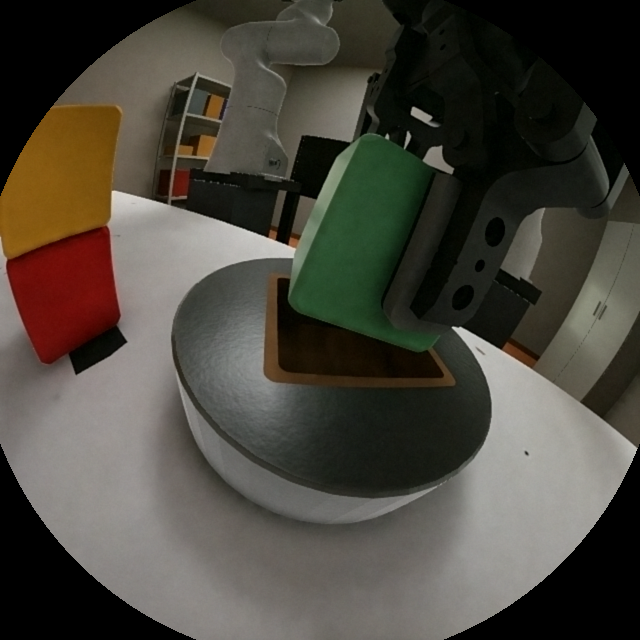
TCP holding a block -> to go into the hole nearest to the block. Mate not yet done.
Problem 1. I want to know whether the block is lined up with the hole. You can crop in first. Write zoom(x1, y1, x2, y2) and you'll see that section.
zoom(90, 90, 480, 480)
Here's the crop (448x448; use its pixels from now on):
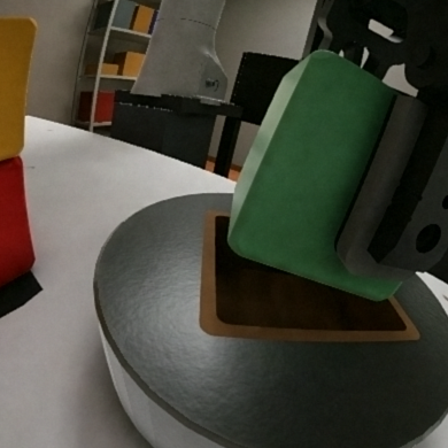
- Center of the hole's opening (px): (302, 265)
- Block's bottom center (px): (300, 240)
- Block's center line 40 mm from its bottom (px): (361, 126)
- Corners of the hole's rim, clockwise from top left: (215, 214), (342, 237), (409, 330), (216, 323)
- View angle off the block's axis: 70°
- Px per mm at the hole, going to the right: 3.3
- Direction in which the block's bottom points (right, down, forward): [-0.40, 0.79, 0.47]
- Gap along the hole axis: 3.7 mm
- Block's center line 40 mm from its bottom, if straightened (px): (344, 118)
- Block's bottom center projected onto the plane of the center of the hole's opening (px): (297, 250)
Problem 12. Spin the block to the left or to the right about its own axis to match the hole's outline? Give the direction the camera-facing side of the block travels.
Right
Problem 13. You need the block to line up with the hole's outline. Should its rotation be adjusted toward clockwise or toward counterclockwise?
It should be adjusted toward counterclockwise.
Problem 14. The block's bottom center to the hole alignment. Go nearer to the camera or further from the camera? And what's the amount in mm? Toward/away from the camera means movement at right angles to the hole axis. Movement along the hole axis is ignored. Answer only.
Nearer, 8.1 mm
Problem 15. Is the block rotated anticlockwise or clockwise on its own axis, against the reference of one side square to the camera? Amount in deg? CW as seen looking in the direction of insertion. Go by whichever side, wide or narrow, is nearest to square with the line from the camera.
Anticlockwise, 22°
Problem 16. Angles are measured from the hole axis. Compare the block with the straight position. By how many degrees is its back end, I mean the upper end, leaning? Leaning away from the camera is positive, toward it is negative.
+4°
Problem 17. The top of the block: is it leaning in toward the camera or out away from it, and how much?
Out away from the camera, 4 degrees
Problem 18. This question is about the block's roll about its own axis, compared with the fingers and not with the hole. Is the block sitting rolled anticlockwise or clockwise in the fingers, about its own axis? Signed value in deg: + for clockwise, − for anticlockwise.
6
